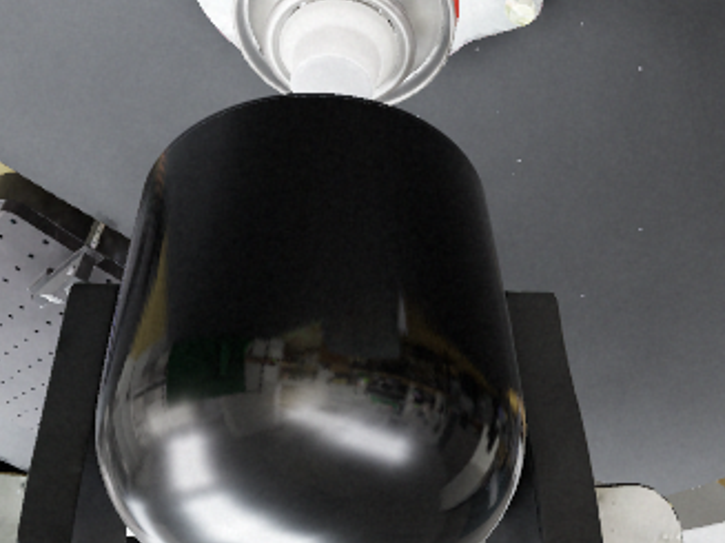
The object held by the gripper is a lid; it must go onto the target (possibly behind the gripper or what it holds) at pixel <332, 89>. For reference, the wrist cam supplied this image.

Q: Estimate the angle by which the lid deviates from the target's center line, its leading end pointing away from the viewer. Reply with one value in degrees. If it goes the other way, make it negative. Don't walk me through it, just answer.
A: +2

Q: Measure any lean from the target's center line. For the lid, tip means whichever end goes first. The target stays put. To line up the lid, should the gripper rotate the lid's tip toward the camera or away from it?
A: Rotate the tip 2° toward the camera.

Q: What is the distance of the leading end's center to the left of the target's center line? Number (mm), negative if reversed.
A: -0.6

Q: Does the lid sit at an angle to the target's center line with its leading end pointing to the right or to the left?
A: left

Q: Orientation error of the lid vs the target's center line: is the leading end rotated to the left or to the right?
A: left
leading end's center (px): (313, 231)
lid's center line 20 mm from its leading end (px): (311, 343)
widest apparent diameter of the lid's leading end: 345 px
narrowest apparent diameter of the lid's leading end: 233 px
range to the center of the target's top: 12.9 cm
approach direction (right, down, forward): [0.11, -0.76, 0.64]
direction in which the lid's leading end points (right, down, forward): [0.01, -0.74, 0.67]
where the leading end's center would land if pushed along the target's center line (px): (336, 80)
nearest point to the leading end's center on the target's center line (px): (307, 240)
